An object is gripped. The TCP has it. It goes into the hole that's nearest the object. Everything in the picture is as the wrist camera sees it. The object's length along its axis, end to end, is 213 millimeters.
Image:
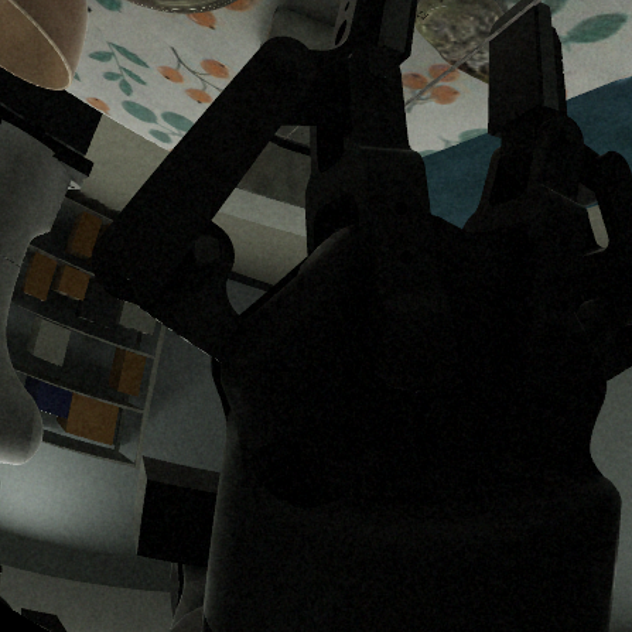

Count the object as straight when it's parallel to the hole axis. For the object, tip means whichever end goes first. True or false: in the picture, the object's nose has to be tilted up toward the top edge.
False
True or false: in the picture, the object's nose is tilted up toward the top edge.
True
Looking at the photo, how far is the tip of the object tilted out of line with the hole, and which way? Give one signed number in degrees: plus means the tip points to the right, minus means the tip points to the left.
-3°
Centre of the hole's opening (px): (300, 148)
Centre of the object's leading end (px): (302, 144)
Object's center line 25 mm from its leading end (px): (320, 128)
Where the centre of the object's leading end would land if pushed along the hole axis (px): (300, 147)
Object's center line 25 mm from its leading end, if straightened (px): (318, 123)
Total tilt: 5°
